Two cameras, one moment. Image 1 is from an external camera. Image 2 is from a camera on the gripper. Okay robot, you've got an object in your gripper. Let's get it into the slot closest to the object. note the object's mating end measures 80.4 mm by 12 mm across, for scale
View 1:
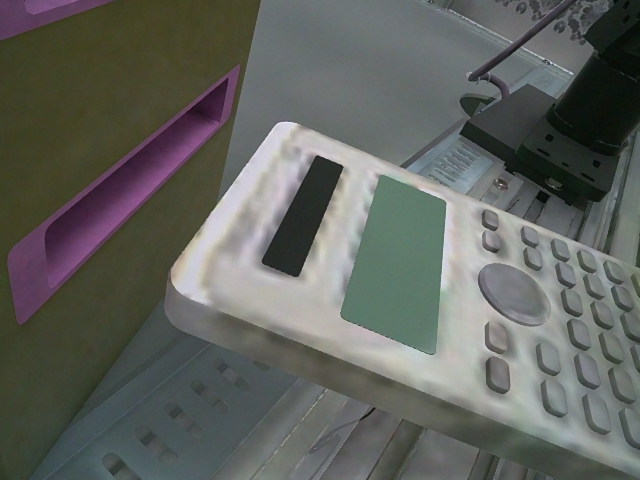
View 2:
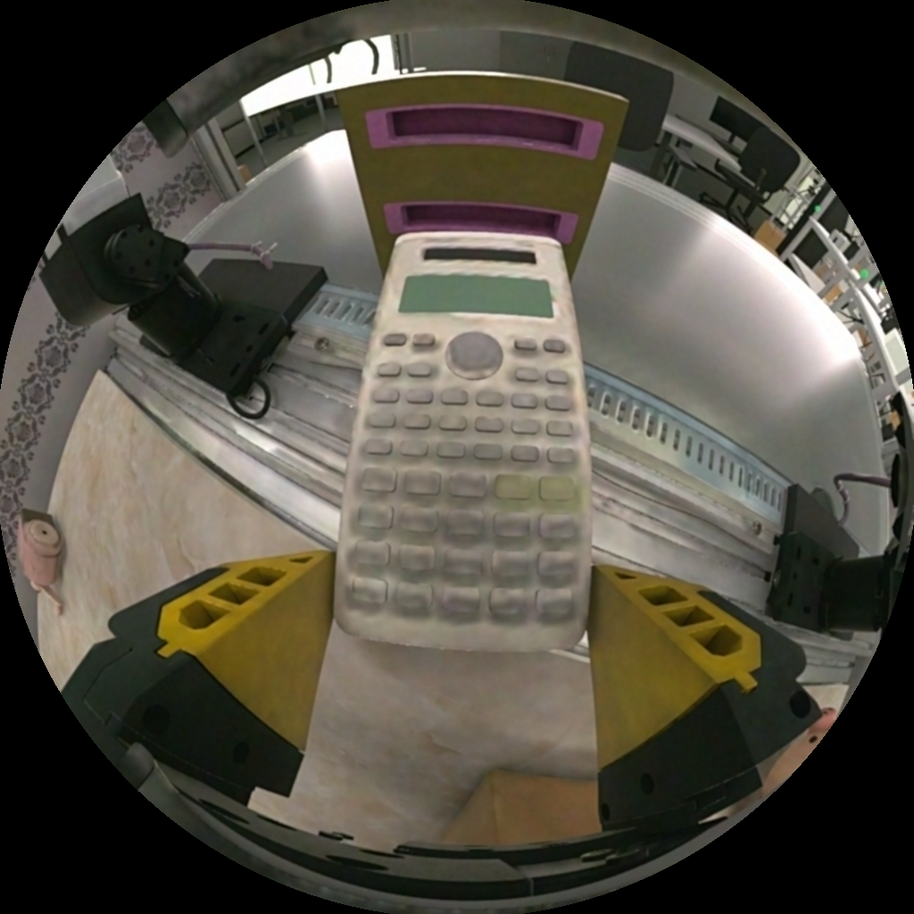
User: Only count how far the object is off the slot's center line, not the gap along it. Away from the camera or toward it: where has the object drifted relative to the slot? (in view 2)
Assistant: Away from it

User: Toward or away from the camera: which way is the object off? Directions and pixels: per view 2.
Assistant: Away from the camera

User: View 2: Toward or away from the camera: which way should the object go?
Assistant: Toward the camera
